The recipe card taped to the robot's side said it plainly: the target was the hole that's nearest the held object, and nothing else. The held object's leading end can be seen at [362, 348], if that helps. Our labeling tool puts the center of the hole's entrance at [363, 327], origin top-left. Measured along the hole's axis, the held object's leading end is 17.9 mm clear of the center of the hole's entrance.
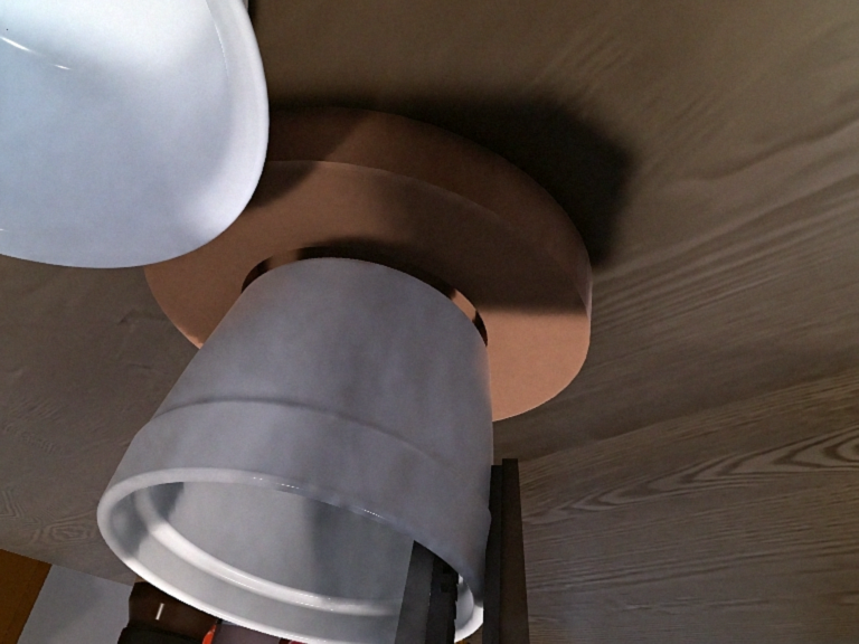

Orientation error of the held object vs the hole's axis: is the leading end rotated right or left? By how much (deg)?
right, 2°

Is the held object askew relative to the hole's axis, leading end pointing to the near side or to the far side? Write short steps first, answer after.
If it were straight, the held object would be seen about 60° from end-on
It's seen about 52° from end-on
Its rear end leans 60 - 52 = 8° to the near side, so its leading end points to the far side
Final answer: far side

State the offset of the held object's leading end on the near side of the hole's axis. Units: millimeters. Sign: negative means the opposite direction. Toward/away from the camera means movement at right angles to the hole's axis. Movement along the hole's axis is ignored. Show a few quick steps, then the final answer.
Leading end at [362, 348], hole at [363, 327]
Gap along the axis ≈ 17.9 mm
Pushed straight in, it lands at [376, 296]
Its miss has a component of 33.5 px to the near side
Scale that way ≈ 1.81 px/mm
Offset = 33.5 / 1.81 = 18.5 mm
Final answer: 18.5
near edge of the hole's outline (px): [382, 253]
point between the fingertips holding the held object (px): [474, 480]
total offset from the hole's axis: 18.6 mm
